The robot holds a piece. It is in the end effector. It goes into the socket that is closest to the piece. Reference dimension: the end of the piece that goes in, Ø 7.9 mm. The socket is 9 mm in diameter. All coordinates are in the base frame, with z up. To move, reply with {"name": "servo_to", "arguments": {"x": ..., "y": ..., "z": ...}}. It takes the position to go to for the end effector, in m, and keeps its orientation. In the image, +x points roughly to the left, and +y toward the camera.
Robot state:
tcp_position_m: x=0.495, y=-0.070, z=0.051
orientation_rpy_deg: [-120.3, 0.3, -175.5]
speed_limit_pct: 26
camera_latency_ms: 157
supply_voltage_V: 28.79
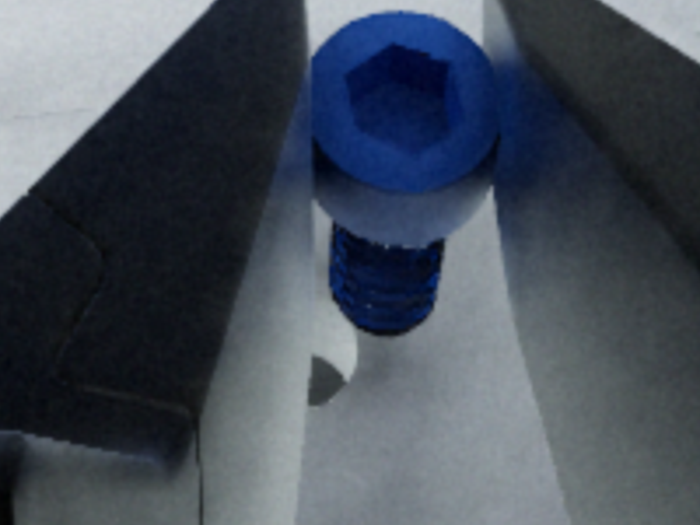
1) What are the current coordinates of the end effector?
x=0.495, y=-0.070, z=0.051

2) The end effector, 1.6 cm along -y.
{"name": "servo_to", "arguments": {"x": 0.495, "y": -0.086, "z": 0.051}}

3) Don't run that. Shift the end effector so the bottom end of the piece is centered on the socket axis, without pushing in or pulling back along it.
{"name": "servo_to", "arguments": {"x": 0.501, "y": -0.068, "z": 0.051}}

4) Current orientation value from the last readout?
[-120.3, 0.3, -175.5]
